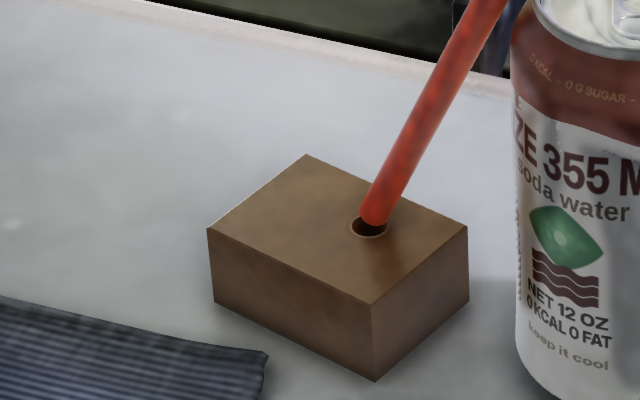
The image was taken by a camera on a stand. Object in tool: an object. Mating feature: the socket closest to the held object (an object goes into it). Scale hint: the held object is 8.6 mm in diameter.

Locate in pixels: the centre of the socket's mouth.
(369, 225)
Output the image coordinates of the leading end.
(373, 214)
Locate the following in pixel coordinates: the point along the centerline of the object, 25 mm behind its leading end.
(402, 160)
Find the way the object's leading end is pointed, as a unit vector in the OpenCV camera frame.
[-0.31, 0.60, 0.74]
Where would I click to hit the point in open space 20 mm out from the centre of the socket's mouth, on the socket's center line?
(366, 168)
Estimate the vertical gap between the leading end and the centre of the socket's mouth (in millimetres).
1.7
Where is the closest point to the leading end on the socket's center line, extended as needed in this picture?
(369, 220)
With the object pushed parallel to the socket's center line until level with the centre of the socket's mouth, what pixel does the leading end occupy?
(373, 219)
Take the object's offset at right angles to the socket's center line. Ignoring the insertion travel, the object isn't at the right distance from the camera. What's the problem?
It's too far from the camera.
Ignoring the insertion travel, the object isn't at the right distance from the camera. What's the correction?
Bring it closer to the camera.
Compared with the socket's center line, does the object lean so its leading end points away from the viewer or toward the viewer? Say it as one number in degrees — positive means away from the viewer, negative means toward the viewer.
14
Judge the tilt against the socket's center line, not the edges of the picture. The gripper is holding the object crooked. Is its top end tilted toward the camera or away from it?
toward
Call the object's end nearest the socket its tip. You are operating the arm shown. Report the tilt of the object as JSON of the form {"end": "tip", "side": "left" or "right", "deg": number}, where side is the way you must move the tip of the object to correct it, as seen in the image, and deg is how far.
{"end": "tip", "side": "right", "deg": 21}
